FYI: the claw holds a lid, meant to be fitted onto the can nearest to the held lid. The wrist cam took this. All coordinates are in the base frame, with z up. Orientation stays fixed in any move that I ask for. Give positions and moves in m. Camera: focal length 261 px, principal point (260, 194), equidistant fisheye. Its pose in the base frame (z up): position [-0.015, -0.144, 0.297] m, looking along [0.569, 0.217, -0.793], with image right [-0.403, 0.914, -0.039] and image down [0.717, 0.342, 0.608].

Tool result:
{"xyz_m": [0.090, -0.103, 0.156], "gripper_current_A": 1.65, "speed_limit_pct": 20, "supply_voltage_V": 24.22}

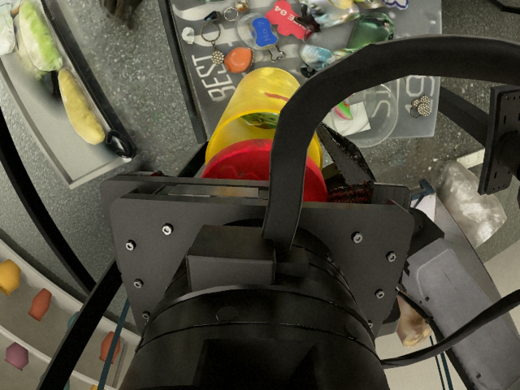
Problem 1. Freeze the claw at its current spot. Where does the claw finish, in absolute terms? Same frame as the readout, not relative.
[0.090, -0.103, 0.156]
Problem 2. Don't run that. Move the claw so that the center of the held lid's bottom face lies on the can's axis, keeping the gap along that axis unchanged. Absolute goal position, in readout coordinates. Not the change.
[0.075, -0.109, 0.156]
